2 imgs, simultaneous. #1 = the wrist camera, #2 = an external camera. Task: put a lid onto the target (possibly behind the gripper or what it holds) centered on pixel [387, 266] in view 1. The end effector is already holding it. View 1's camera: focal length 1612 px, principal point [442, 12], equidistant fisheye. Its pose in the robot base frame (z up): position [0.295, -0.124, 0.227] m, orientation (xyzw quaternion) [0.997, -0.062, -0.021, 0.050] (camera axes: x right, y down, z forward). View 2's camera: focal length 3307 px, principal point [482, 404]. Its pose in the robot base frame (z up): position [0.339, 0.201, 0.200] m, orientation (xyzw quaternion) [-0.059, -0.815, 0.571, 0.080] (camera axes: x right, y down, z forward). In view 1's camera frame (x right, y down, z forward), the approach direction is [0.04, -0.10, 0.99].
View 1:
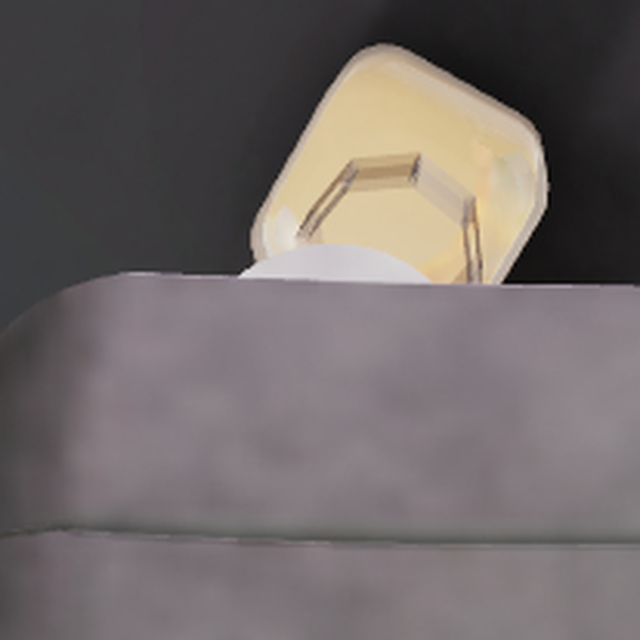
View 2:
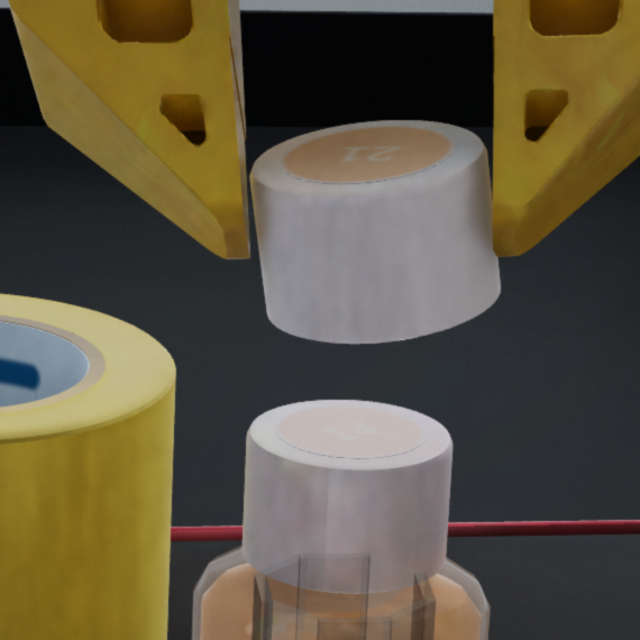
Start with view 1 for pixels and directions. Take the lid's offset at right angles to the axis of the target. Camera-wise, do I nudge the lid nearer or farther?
nearer

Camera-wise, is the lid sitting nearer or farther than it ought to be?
farther

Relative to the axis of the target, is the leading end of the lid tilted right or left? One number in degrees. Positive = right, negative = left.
-8

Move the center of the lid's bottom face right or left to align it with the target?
Right

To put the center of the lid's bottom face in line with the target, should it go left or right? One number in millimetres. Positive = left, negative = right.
-2.3
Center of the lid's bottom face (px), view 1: [331, 383]
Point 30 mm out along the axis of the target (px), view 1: [366, 341]
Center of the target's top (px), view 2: [344, 586]
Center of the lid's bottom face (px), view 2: [384, 301]
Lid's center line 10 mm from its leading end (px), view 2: [375, 223]
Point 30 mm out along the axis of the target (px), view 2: [356, 357]
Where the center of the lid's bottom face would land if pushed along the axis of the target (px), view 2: [368, 579]
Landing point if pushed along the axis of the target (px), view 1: [362, 285]

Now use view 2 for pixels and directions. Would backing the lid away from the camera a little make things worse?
Yes

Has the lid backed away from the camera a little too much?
Yes
